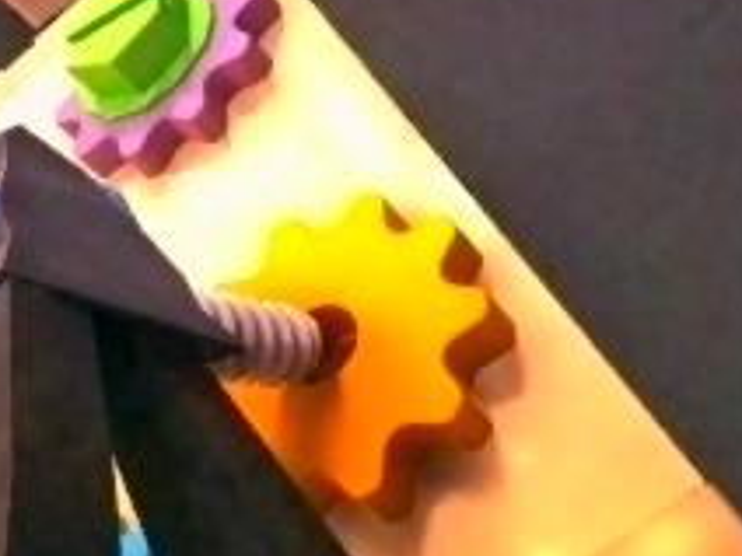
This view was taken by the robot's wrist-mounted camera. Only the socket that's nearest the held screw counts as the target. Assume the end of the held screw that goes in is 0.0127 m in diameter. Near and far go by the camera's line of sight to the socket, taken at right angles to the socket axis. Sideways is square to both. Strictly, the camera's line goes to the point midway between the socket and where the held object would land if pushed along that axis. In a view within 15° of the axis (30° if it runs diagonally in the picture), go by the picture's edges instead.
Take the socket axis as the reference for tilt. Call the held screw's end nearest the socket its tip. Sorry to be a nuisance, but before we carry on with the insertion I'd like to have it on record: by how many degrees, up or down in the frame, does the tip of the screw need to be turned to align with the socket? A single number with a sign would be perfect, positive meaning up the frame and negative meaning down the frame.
-19.9°

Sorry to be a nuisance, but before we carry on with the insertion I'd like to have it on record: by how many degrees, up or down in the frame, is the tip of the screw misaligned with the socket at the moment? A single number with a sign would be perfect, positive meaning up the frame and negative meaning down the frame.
+19.9°

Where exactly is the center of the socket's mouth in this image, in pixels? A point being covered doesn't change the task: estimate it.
(317, 344)

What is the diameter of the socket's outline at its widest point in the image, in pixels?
90

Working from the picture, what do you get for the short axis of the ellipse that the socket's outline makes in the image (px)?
66

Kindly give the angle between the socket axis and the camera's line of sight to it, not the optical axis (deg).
43.6

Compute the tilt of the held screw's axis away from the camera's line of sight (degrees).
40.3

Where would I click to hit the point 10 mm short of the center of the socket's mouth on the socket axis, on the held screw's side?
(281, 312)

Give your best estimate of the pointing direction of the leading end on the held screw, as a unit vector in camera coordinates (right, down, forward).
[0.75, 0.17, 0.64]

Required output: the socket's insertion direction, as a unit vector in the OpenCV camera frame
[0.63, 0.52, 0.58]

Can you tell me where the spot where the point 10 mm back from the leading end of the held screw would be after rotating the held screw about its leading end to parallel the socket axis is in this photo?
(257, 313)
